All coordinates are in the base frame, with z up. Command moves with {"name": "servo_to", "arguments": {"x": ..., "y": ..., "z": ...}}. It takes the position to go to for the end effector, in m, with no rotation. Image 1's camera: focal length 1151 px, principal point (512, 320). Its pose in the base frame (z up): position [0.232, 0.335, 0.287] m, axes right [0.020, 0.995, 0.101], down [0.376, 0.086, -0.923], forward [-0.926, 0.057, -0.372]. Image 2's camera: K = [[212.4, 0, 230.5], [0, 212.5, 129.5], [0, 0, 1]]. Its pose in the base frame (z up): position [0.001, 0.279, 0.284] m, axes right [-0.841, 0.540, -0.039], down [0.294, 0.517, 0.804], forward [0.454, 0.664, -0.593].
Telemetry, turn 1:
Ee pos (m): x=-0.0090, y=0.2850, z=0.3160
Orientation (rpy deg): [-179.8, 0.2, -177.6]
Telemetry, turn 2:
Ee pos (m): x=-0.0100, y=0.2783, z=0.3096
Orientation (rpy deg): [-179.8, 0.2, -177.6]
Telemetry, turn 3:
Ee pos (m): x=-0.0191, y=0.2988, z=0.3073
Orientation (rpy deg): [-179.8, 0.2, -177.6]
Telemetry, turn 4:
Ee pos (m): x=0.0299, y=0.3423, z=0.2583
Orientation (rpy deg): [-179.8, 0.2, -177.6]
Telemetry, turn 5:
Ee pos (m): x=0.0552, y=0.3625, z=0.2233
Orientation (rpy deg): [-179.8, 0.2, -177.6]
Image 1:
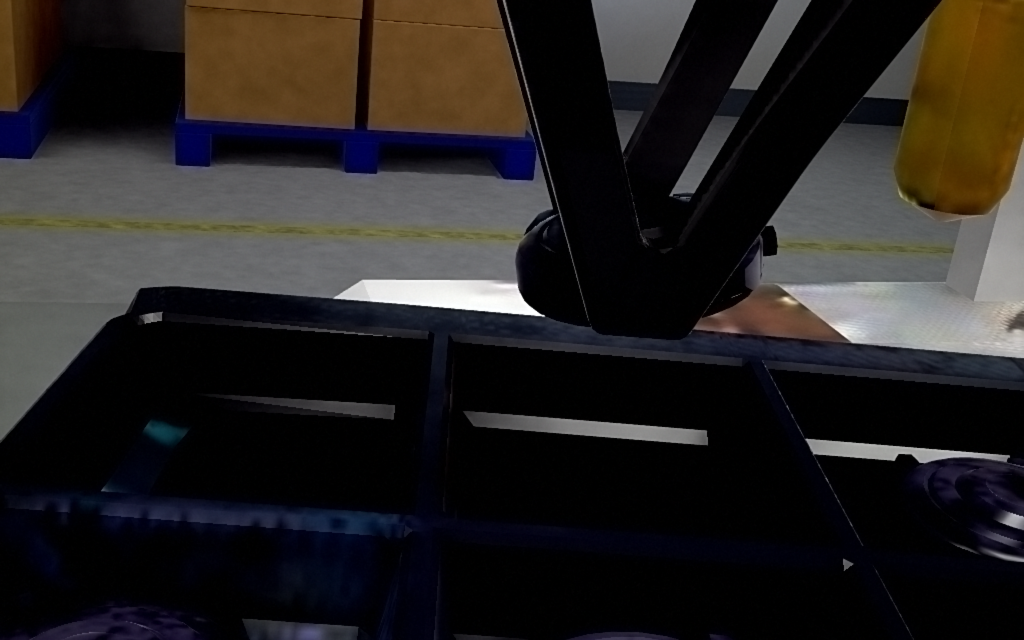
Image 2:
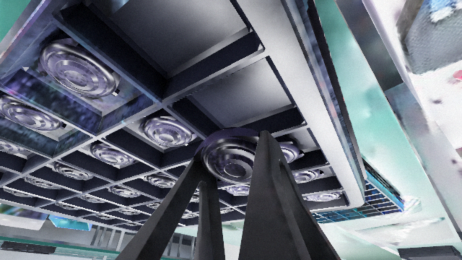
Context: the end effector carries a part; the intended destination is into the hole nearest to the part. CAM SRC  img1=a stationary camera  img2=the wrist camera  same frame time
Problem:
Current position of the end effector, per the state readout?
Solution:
x=0.0552, y=0.3625, z=0.2233

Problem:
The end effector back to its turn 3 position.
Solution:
{"name": "servo_to", "arguments": {"x": -0.0191, "y": 0.2988, "z": 0.3073}}

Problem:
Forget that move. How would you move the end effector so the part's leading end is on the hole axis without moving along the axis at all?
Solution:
{"name": "servo_to", "arguments": {"x": 0.0549, "y": 0.3624, "z": 0.2233}}

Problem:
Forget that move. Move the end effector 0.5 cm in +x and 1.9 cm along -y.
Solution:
{"name": "servo_to", "arguments": {"x": 0.0602, "y": 0.3435, "z": 0.2233}}
